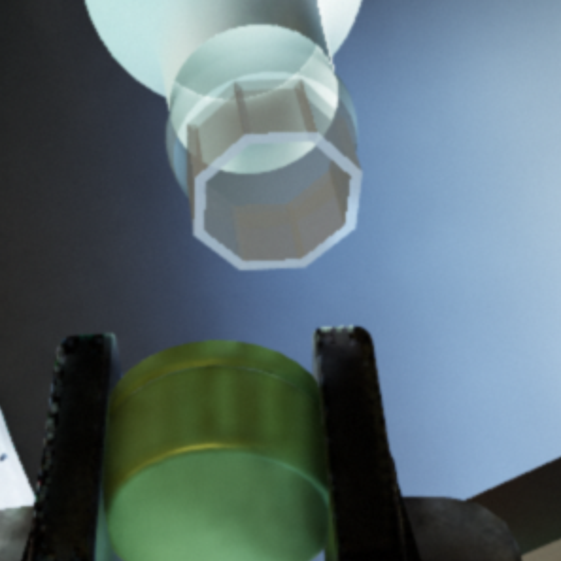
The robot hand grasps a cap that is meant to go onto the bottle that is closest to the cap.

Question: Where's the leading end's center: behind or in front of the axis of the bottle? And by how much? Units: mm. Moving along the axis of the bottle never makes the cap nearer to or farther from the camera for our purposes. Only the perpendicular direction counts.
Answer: behind, 16.5 mm

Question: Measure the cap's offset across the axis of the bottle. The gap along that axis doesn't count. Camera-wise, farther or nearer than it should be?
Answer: Farther

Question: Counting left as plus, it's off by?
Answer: 11.7 mm

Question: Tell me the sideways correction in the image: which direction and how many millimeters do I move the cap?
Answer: Right, 11.7 mm

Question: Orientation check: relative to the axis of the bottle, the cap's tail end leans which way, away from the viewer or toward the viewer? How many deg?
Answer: toward, 1°

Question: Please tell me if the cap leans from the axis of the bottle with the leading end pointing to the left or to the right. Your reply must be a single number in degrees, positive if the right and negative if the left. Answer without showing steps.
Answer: +5

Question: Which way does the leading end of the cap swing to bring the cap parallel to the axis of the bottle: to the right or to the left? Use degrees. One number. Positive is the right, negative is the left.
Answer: -5

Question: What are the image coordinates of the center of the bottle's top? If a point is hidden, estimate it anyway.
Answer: (276, 204)

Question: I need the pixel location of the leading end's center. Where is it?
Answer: (217, 420)

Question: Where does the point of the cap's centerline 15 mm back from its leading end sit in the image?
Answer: (218, 518)

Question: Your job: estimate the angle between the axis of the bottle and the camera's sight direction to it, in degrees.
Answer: 37°

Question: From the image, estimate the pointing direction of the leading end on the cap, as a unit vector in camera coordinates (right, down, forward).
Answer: [-0.01, -0.68, 0.73]

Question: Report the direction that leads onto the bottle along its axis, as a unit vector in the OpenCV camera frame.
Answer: [-0.09, -0.68, 0.73]

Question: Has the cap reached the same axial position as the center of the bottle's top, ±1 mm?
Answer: no

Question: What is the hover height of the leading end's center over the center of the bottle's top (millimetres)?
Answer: 19.3 mm

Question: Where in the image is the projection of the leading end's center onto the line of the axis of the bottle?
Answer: (299, 305)

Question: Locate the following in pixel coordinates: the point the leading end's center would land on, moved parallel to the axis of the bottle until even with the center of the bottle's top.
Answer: (204, 316)

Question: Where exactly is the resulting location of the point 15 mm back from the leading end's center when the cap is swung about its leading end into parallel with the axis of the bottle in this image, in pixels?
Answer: (229, 518)
